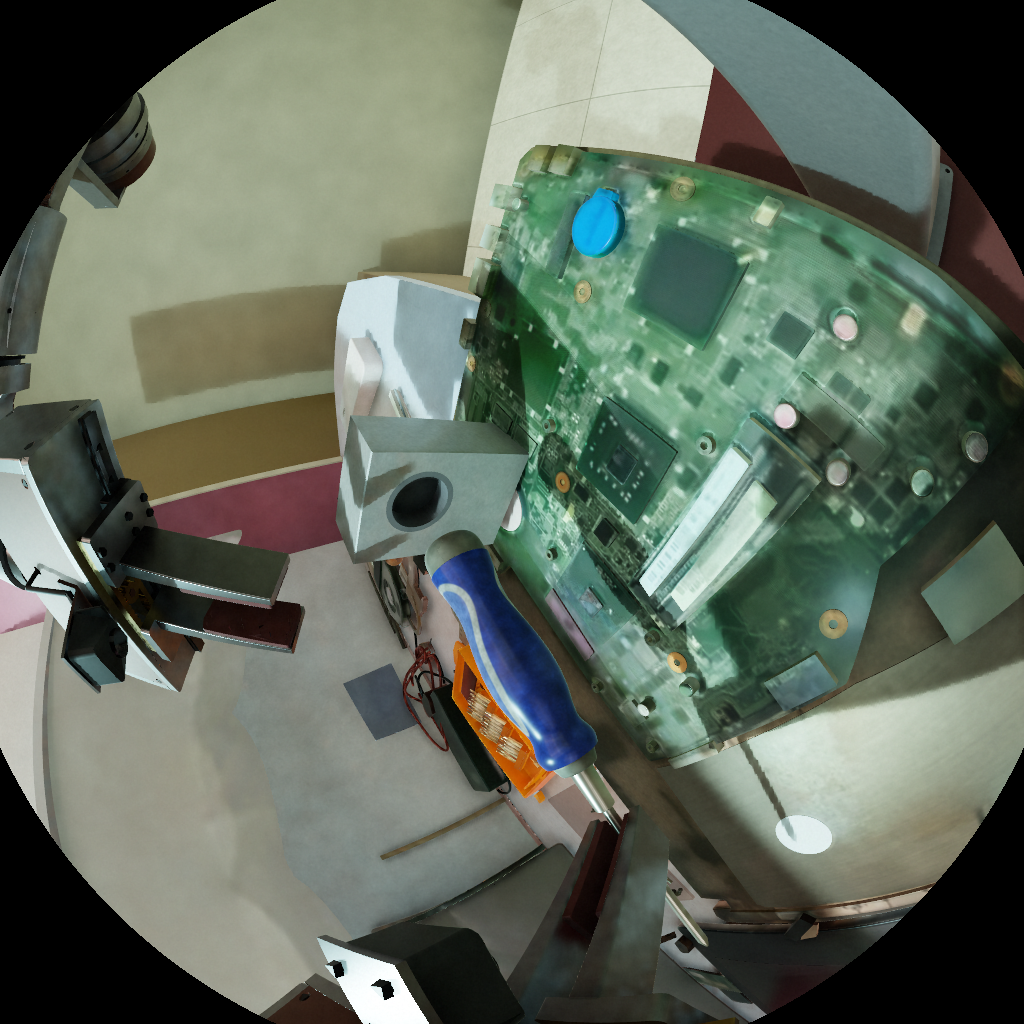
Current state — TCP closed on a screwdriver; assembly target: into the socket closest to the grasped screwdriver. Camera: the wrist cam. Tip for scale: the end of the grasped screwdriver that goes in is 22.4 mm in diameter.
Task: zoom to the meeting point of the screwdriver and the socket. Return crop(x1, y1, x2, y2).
crop(290, 440, 660, 810)
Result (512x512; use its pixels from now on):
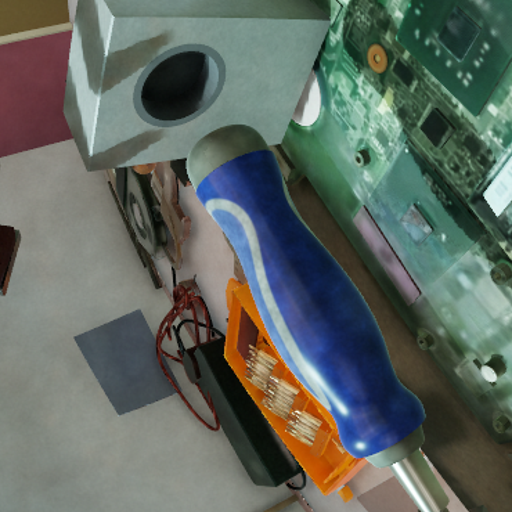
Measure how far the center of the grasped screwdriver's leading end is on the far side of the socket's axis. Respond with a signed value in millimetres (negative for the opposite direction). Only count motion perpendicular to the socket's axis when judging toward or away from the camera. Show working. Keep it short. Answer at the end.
Leading end at (215, 138), socket at (180, 87)
Gap along the axis ≈ 23.4 mm
Pushed straight in, it lands at (180, 87)
Its miss has a component of 0.2 px away from the camera
Scale that way ≈ 2.39 px/mm
Offset = 0.2 / 2.39 = 0.1 mm
=> 0.1
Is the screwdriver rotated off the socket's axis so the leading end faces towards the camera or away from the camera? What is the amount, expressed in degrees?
towards, 14°
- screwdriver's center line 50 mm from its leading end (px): (308, 303)
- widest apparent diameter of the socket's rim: 85 px
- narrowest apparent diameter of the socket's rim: 60 px
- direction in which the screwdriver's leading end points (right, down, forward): [-0.50, -0.78, 0.39]
